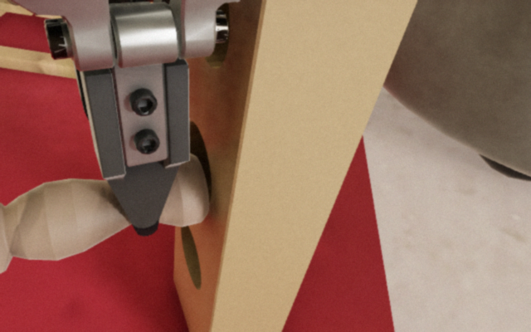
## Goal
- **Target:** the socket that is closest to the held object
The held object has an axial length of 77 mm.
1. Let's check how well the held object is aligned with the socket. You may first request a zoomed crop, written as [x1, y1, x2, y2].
[0, 22, 310, 332]
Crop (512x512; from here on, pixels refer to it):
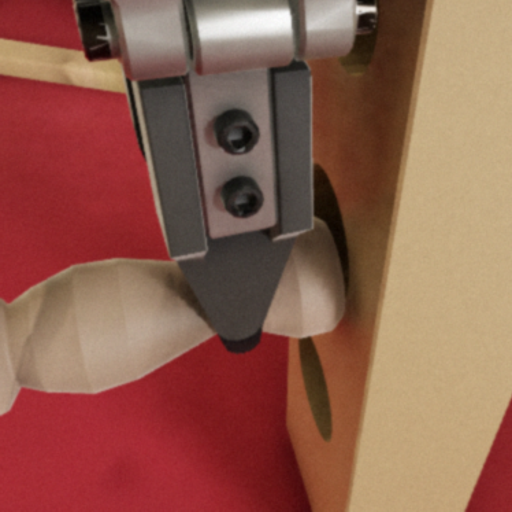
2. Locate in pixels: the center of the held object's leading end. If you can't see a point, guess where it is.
[330, 269]
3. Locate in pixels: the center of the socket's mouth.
[325, 233]
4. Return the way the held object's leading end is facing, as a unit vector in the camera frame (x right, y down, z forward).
[0.92, -0.17, 0.36]
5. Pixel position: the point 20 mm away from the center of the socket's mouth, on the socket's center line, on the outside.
[222, 250]
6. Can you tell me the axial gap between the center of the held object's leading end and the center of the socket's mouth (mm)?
1.1 mm
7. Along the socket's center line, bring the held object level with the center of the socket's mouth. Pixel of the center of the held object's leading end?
[336, 268]
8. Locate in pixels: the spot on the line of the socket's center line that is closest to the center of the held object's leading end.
[320, 234]
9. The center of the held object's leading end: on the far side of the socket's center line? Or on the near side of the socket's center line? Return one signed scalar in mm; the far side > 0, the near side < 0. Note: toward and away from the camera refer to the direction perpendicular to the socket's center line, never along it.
-3.0
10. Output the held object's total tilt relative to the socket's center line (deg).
1°
